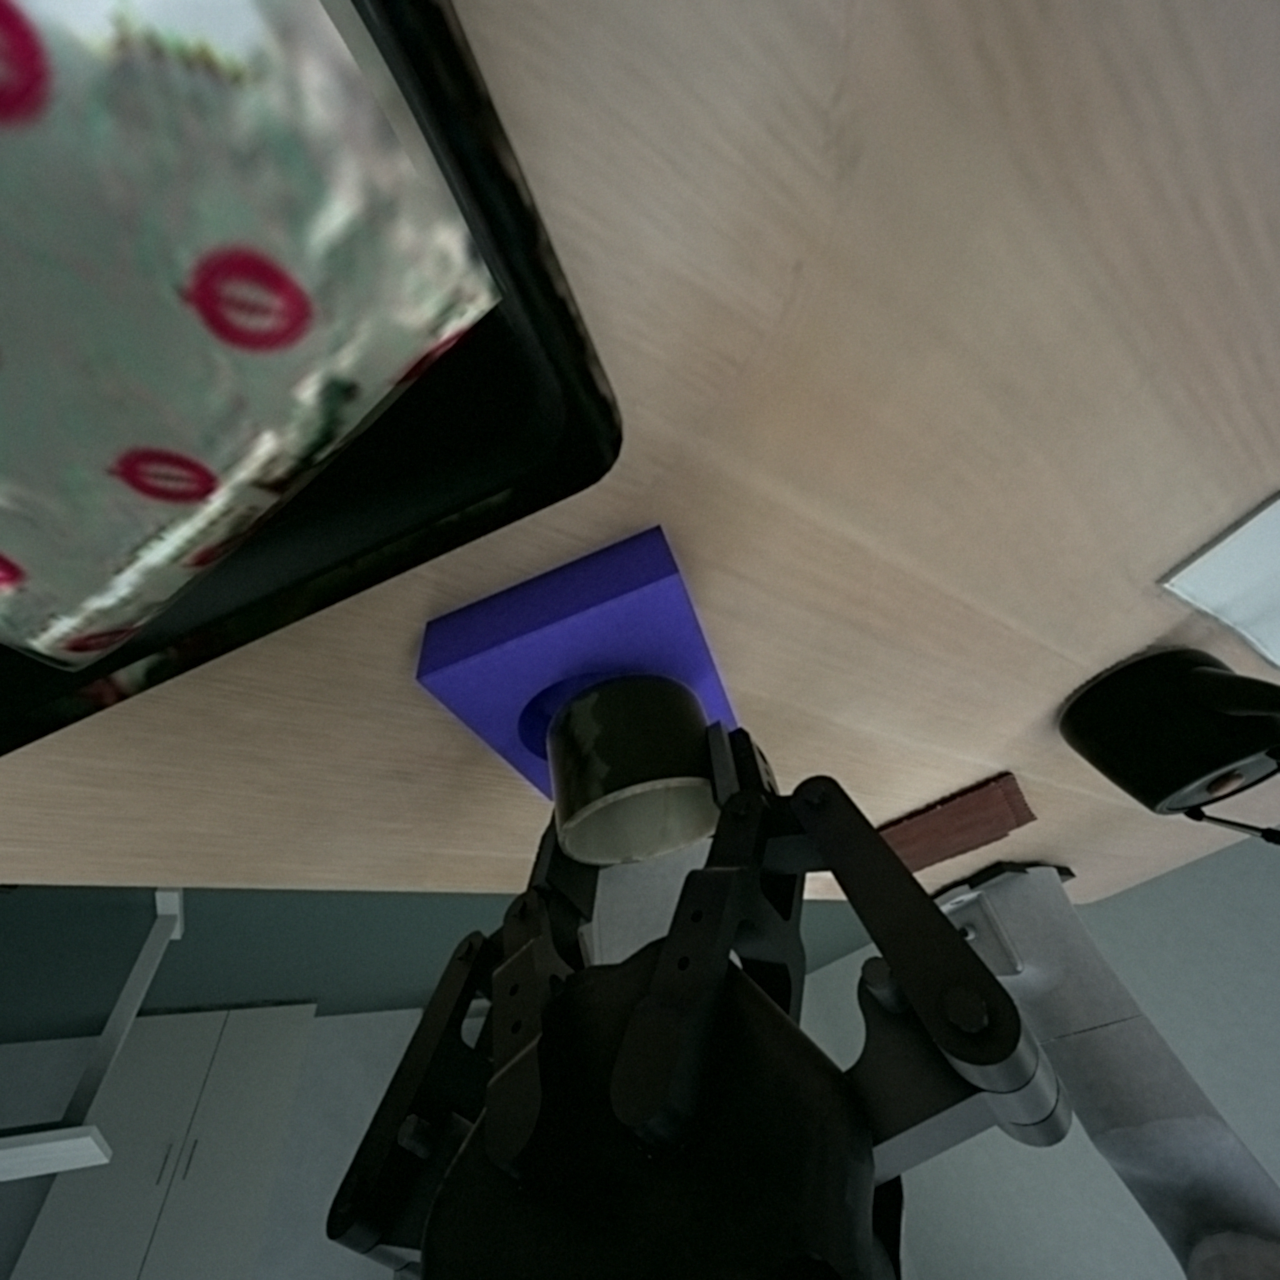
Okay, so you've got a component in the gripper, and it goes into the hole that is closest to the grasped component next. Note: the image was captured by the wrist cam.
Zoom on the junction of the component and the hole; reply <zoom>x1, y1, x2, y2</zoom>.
<zoom>420, 480, 800, 860</zoom>
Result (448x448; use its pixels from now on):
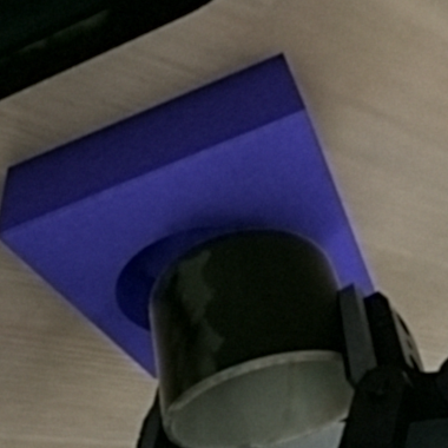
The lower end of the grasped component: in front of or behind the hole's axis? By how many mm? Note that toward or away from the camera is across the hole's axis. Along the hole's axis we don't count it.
14.7 mm in front
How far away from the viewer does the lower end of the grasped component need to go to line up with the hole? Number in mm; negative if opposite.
14.7
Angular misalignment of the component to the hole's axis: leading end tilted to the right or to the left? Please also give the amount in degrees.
1.6° left
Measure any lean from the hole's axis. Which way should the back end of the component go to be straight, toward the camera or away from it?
Toward the camera, by 3.2°.
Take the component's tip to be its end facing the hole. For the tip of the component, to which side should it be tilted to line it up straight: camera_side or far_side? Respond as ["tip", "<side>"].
["tip", "far_side"]
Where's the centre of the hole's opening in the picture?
(206, 287)
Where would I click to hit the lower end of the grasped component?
(239, 277)
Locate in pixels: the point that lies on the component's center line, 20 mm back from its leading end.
(252, 332)
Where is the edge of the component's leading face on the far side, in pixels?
(244, 319)
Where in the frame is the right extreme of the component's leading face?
(318, 260)
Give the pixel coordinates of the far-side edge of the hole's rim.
(216, 335)
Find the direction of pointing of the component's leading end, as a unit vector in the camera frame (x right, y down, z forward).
[-0.21, -0.71, 0.67]
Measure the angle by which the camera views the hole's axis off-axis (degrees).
52.9
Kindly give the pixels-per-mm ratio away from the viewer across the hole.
1.8
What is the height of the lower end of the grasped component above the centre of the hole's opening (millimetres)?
9.7
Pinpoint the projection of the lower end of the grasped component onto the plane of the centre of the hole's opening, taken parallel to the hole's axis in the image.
(234, 254)
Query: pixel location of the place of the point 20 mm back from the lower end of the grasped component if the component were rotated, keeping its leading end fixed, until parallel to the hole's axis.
(250, 330)
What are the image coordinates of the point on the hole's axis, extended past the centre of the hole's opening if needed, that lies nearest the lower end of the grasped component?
(209, 310)
